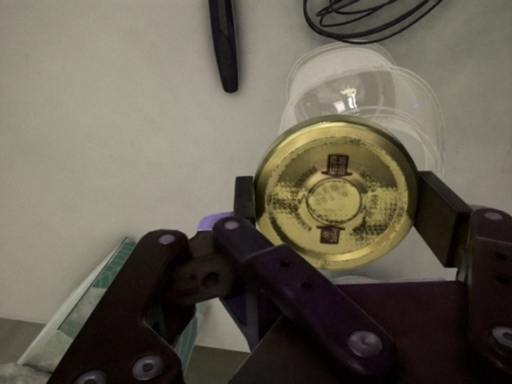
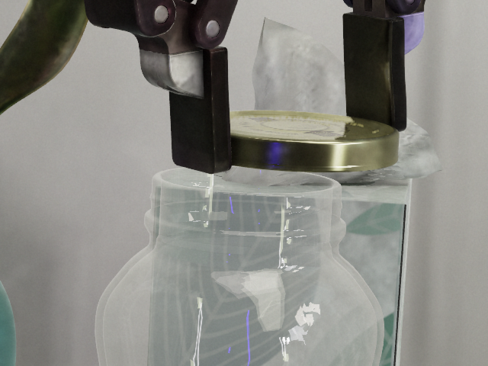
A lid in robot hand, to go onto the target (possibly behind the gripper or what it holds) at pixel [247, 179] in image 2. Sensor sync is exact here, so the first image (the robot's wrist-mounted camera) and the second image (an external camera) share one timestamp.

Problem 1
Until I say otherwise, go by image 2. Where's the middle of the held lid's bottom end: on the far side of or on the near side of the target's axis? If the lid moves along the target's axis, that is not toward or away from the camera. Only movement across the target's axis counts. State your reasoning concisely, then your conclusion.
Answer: Image 2: leading end at (291, 154), target at (247, 179)
Image 1: leading end at (332, 192), target at (372, 187)
Let g be the gap along the axis, d the offset away from image 2's camera, and s the offset to the right in image 2
s ≈ 13.4 mm
In image 2 it looks 8.4 mm out along the axis: 0.99 g + 0.15 d = 8.4
In image 1 it looks -15.9 mm across the axis (right is positive): -0.88 d - 0.47 s = -15.9
Solving: g = 6.8 mm, d = 10.9 mm
Final answer: Far side
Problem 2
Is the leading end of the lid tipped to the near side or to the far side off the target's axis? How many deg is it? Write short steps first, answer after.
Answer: If it were straight, the lid would be seen about 82° from end-on
It's seen about 81° from end-on
Its rear end leans 82 - 81 = 1° to the near side, so its leading end points to the far side
Final answer: 1° to the far side
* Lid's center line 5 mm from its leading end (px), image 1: (333, 198)
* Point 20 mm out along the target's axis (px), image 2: (250, 114)
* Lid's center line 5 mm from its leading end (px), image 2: (292, 138)
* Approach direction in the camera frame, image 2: [-0.05, 0.99, 0.15]
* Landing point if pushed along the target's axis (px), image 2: (290, 176)
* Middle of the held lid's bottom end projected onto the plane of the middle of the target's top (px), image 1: (331, 185)
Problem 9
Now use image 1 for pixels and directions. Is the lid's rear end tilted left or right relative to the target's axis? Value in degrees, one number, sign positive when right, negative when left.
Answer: 1
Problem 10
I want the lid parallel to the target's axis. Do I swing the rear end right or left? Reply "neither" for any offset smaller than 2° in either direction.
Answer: neither
